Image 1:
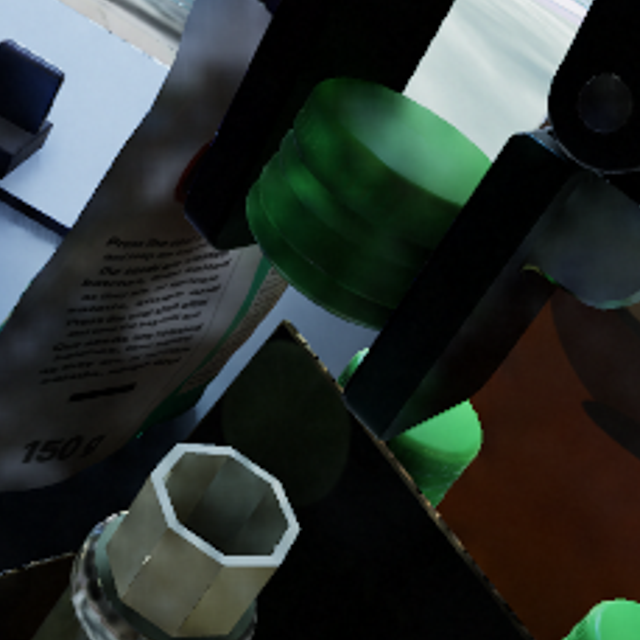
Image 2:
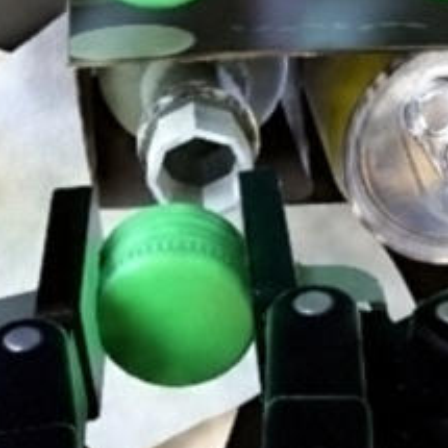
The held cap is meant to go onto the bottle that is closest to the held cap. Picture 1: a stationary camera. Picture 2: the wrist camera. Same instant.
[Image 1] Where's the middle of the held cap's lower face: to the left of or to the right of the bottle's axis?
left
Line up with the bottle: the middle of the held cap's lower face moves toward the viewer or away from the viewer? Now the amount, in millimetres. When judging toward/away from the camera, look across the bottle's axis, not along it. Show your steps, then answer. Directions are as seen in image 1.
Image 1: leading end at x=341, y=263, bottle at x=228, y=502
Image 2: leading end at x=175, y=268, bottle at x=200, y=176
Let g be the gap along the axis, d the offset away from image 1's camera, and s the offset to the right in image 1
s ≈ -4.7 mm
In image 1 it looks 28.7 mm out along the axis: 0.77 g + 0.63 d + 0.01 s = 28.7
In image 2 it looks 14.7 mm out along the axis: 0.43 g - 0.81 d - 0.4 s = 14.7
Solving: g = 35.1 mm, d = 2.8 mm
Answer: toward, 2.8 mm
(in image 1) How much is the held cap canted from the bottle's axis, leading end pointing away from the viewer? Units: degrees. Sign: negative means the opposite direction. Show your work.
If it were straight, the held cap would be seen about 64° from end-on
It's seen about 64° from end-on
Its rear end leans 64 - 64 = 0°
Answer: 0
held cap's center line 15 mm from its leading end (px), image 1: x=410, y=157
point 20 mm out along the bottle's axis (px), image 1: x=305, y=389
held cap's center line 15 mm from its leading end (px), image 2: x=176, y=317
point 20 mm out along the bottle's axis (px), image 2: x=204, y=224
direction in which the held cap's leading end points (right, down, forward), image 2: [-0.01, -0.50, 0.87]
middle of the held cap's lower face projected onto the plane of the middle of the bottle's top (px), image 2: x=173, y=177
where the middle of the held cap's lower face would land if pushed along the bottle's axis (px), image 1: x=205, y=470
